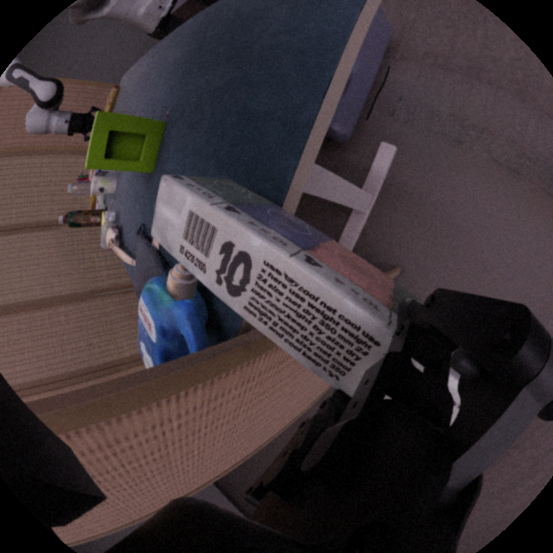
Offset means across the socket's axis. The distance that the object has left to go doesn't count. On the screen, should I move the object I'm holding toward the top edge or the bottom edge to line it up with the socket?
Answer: top
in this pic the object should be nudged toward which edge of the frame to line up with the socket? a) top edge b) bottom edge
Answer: a
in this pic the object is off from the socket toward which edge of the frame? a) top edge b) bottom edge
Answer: b
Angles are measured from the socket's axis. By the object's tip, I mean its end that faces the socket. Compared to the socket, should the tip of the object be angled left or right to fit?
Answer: Right.
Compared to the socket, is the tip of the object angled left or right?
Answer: Left.
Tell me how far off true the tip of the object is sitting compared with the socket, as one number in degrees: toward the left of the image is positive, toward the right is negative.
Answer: 8.9°
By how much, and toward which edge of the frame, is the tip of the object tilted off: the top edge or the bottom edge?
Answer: 10.8° toward the top edge
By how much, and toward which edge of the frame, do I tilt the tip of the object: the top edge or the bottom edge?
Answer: 10.8° toward the bottom edge
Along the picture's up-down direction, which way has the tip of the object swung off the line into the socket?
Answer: Upward
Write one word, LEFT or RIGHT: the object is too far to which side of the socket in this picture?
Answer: LEFT
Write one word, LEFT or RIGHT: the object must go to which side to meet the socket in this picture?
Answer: RIGHT
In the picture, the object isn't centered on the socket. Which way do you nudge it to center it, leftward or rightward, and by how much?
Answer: Rightward, 6.7 mm
